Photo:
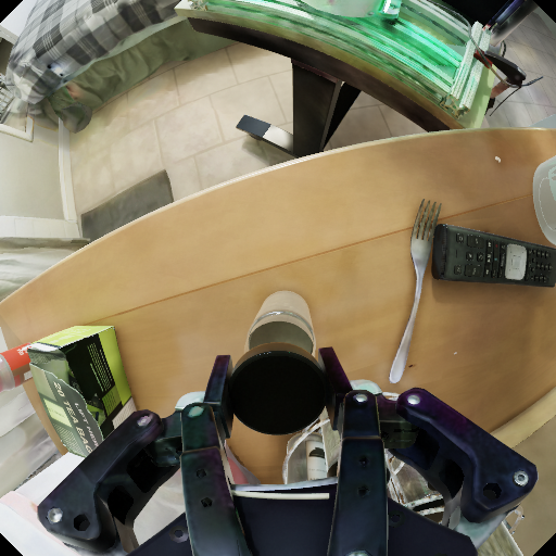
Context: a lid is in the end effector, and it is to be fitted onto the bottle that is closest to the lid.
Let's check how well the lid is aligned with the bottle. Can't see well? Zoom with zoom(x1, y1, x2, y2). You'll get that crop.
zoom(180, 240, 360, 420)
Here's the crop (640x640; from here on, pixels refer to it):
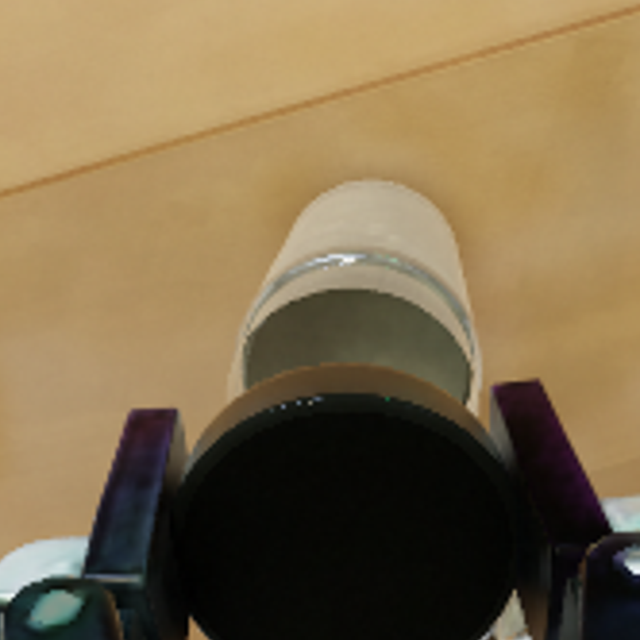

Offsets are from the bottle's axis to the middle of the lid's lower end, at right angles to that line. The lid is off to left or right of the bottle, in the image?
Right

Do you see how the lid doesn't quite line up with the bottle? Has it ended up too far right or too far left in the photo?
It's ended up too far right.

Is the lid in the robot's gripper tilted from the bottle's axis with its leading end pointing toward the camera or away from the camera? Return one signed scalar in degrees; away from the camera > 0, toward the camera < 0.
3

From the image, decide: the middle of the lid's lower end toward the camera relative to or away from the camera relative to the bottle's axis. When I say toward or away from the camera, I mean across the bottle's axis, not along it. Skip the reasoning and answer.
Away

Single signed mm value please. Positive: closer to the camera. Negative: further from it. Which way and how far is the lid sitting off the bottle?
-6.6

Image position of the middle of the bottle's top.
(355, 380)

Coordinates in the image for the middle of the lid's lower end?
(345, 515)

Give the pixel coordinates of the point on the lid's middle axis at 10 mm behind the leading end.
(346, 551)

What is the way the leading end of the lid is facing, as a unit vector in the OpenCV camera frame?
[-0.02, -0.08, 1.00]

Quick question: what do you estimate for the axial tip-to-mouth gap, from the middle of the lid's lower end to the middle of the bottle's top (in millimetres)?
33.6 mm

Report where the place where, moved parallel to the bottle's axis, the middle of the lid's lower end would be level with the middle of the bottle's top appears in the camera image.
(357, 416)
